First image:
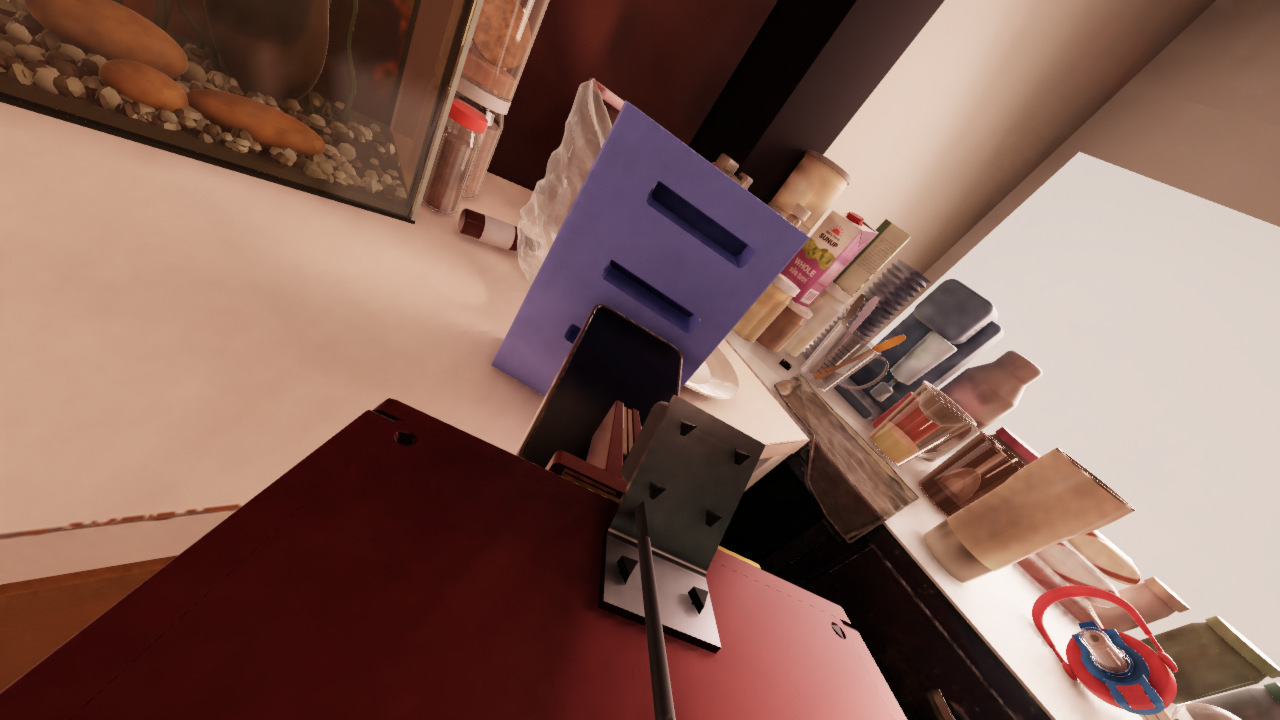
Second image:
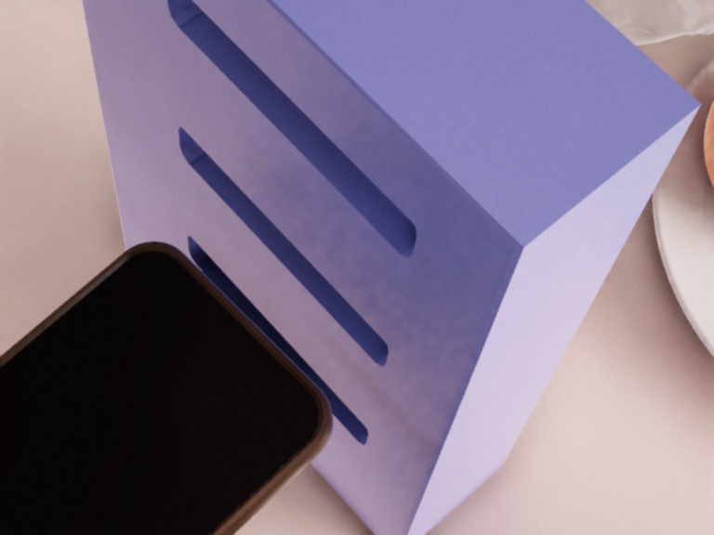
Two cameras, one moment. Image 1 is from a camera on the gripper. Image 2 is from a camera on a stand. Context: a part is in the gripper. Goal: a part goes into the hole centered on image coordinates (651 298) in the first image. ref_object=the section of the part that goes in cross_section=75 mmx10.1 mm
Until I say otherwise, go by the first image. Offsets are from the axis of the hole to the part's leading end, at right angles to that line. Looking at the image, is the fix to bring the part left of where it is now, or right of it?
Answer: The fix is to bring it right.

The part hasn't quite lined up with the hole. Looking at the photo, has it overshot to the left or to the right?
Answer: It has overshot to the left.

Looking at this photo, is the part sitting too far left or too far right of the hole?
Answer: It's sitting too far left.

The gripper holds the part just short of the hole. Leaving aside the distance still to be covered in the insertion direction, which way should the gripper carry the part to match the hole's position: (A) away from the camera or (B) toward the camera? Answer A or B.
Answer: B

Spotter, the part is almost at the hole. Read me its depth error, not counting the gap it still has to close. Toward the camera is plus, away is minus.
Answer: -21.8 mm

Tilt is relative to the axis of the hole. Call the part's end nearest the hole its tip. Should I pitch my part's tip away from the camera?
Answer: Yes.
